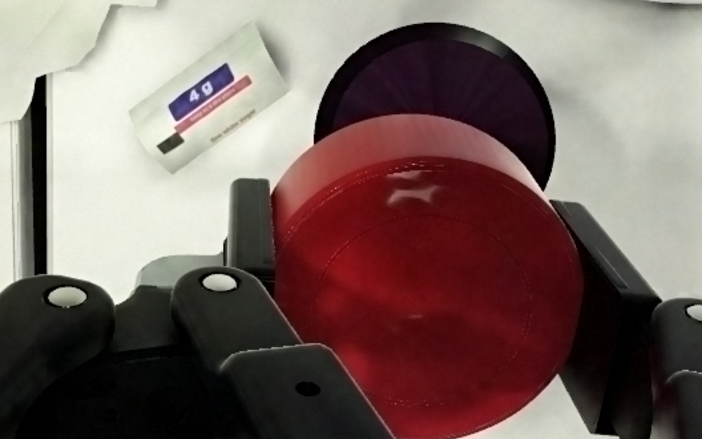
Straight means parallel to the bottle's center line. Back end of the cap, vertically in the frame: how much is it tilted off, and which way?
15°, down

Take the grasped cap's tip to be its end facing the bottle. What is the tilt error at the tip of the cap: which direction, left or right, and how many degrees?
Left, 5°

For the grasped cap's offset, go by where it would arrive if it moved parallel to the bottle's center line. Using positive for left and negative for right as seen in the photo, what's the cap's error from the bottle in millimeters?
+8.1 mm

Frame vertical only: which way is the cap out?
Toward the bottom

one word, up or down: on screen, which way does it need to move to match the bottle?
up
